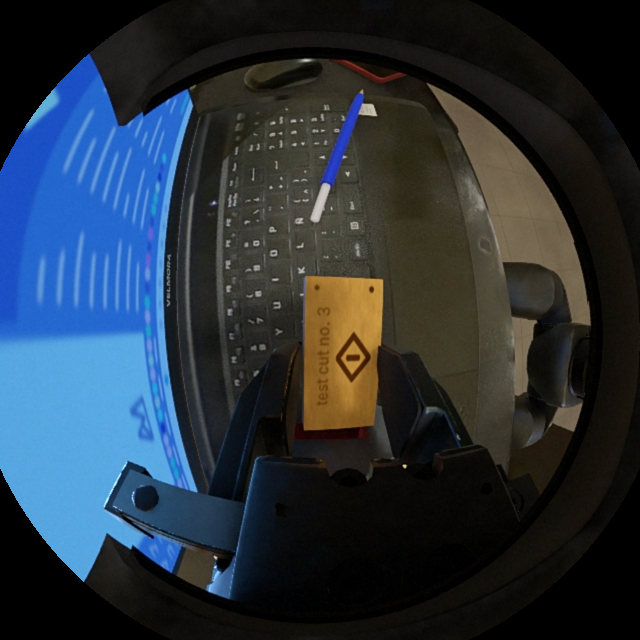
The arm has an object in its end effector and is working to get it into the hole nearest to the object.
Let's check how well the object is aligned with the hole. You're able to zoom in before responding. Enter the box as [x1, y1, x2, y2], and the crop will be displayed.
[200, 240, 470, 510]
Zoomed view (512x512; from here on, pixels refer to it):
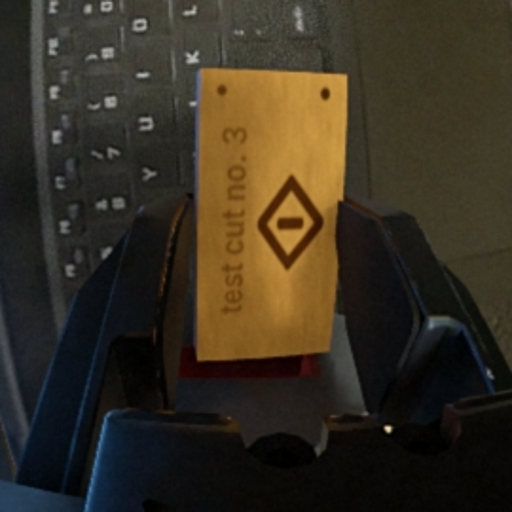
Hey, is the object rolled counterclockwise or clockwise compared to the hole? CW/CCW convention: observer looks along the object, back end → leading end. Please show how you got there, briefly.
Across its leading end, its midline runs from [195, 353] to [323, 343]
Matched to the hole, that would run from [195, 348] to [325, 347]
So it's rolled about 7° counterclockwise
Final answer: counterclockwise
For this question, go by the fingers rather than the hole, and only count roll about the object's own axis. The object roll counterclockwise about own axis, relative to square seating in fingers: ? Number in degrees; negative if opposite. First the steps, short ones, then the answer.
Across its leading end, its midline runs from [195, 353] to [323, 343]
Square in the fingers, that would run from [195, 347] to [326, 348]
So it's rolled about 9° counterclockwise
Final answer: 9
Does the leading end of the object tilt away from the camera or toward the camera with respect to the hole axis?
toward
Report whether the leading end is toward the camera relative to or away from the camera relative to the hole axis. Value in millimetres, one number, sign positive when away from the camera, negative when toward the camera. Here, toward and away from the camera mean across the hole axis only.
-0.6
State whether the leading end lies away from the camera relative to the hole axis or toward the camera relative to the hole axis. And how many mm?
toward, 0.6 mm
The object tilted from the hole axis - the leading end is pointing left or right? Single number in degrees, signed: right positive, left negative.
1
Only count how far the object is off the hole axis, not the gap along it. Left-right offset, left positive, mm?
-5.1 mm
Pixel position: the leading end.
[261, 349]
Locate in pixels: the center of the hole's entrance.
[240, 362]
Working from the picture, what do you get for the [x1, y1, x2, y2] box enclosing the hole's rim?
[170, 345, 311, 376]
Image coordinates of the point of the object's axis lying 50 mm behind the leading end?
[270, 152]
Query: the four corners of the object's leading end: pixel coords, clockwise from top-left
[193, 344], [317, 335], [329, 351], [197, 362]
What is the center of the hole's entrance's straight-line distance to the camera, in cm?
12.5 cm
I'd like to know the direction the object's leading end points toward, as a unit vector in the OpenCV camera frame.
[-0.02, 1.00, 0.10]
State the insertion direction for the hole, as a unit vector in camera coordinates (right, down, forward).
[-0.02, 0.94, 0.34]
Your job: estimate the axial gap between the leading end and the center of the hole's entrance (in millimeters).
5.9 mm
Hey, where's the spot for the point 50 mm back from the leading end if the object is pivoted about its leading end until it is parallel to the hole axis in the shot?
[275, 166]
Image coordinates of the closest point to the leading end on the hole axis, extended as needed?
[241, 346]
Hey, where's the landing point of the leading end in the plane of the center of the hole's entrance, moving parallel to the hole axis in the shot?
[260, 364]
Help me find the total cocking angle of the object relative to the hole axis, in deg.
15°
